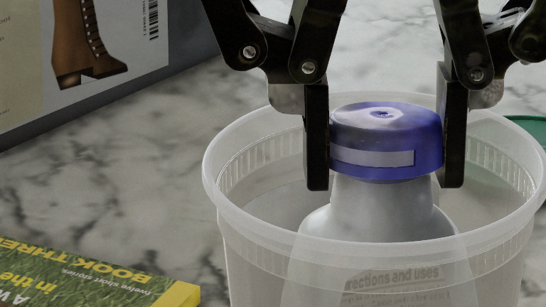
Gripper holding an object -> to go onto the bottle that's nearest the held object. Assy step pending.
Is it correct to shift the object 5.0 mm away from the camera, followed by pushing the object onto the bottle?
Not yet. Swing the object's top 9 degrees toward the camera, pivoting on its lower end. Then make that move, and guide it straight on.
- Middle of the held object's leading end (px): (382, 160)
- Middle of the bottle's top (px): (382, 163)
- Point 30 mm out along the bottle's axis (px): (384, 80)
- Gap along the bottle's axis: 3.6 mm
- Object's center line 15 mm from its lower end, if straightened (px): (383, 118)
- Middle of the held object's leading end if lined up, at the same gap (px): (383, 153)
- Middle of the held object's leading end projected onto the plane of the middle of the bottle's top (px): (382, 170)
